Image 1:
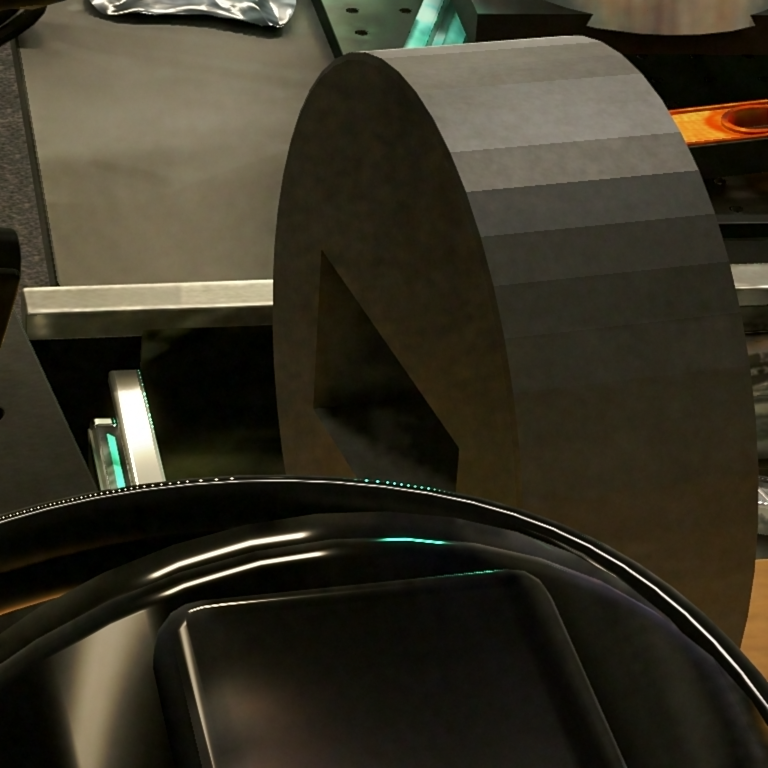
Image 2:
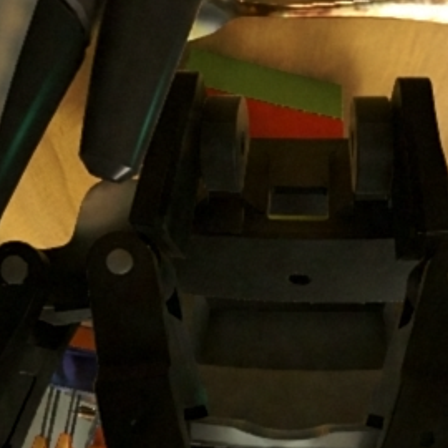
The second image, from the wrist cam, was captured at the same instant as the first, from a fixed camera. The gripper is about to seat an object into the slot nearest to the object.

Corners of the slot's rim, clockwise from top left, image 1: (321, 249), (459, 445), (445, 617), (312, 408)
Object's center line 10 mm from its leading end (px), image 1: (19, 489)
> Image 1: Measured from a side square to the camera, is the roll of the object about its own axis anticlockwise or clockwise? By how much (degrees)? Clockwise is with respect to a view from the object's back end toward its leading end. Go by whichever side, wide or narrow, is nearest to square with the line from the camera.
Clockwise, 33°
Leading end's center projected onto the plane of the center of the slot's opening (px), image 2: (302, 316)
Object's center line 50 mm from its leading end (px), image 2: (297, 127)
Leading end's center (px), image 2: (300, 253)
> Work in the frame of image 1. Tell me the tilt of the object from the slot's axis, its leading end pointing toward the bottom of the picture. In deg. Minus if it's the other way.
-8
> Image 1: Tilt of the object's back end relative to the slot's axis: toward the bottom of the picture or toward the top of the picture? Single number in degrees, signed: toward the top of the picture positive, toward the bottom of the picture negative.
-8
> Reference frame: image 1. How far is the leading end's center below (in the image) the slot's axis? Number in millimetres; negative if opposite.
2
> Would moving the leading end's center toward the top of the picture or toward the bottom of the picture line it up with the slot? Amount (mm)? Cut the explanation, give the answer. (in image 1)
Up, 2 mm
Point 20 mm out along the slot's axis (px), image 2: (292, 311)
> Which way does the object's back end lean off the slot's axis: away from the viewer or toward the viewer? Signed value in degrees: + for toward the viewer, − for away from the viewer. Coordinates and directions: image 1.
-4
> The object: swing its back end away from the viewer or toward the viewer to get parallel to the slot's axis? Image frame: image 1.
Toward
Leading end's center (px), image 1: (72, 475)
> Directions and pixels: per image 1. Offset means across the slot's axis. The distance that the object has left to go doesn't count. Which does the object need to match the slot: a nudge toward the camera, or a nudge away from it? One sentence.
It needs a nudge toward the camera.
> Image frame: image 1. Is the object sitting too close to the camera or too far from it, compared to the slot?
Too far
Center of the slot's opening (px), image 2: (293, 327)
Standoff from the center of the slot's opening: 58 mm
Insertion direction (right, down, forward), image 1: [0.94, -0.11, 0.31]
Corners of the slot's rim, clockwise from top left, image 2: (196, 281), (393, 284), (400, 368), (186, 364)
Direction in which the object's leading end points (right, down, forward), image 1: [0.94, -0.25, 0.24]
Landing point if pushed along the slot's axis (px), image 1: (373, 438)
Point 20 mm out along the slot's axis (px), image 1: (278, 437)
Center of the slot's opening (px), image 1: (380, 425)
